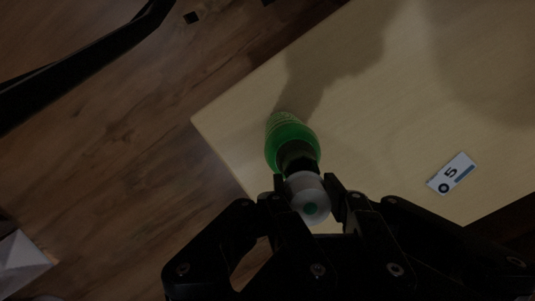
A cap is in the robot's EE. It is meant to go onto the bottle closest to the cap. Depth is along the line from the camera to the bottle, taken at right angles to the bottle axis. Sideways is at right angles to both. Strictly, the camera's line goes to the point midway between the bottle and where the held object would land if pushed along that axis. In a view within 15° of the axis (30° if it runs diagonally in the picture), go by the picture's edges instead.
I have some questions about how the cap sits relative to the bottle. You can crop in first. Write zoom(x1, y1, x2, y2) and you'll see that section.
zoom(240, 130, 360, 250)
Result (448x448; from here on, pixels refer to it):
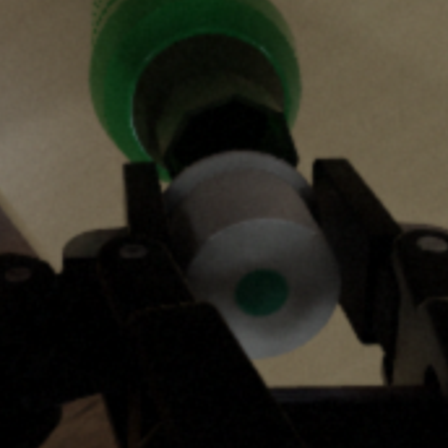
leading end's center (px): (234, 227)
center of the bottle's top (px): (231, 158)
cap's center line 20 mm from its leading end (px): (257, 282)
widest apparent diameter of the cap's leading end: 171 px
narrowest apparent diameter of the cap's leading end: 149 px
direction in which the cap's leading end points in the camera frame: [-0.05, -0.32, 0.95]
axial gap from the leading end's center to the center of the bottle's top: 6 mm
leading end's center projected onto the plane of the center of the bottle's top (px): (230, 215)
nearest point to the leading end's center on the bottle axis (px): (235, 169)
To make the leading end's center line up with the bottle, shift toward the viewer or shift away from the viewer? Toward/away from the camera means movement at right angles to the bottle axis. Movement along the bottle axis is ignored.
toward
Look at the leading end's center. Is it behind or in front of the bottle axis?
behind
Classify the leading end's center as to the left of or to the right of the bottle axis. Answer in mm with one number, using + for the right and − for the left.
-5
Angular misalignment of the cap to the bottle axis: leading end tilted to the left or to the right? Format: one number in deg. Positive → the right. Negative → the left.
-1
